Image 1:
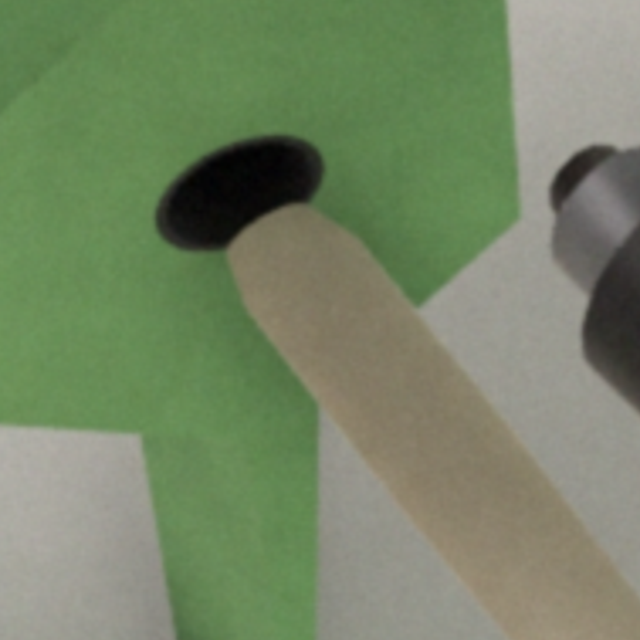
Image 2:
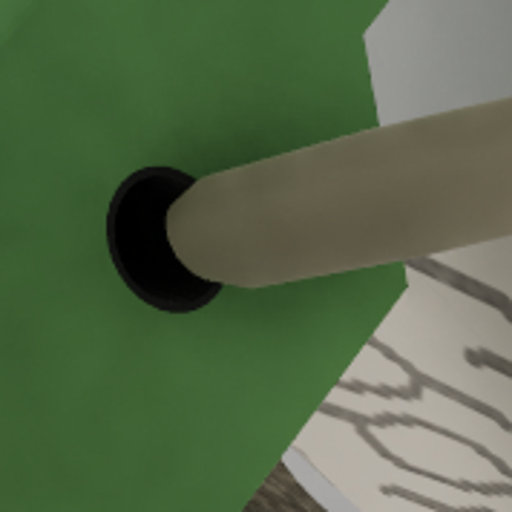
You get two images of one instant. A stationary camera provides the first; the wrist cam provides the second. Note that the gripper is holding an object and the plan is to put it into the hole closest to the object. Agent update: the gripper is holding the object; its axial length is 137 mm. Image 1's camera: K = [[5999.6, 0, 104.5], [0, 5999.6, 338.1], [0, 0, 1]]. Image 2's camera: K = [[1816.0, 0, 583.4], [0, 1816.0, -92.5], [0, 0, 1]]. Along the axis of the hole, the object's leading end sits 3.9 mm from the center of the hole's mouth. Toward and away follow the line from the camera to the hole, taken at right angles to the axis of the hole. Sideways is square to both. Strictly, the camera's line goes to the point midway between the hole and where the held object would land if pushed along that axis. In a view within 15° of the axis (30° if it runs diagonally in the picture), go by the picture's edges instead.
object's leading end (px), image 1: (262, 223)
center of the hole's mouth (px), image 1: (239, 193)
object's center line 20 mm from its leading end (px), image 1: (398, 395)
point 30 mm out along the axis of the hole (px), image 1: (397, 411)
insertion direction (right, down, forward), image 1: [-0.40, -0.60, 0.69]
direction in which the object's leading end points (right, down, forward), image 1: [-0.54, -0.71, 0.45]
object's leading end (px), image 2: (194, 241)
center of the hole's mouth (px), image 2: (170, 239)
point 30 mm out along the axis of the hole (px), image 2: (365, 298)
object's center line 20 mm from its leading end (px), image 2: (335, 207)
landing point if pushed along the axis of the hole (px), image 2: (171, 234)
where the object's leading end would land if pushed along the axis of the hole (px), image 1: (243, 196)
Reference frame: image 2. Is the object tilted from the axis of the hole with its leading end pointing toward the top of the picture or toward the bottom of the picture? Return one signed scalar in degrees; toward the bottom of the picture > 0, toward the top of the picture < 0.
17
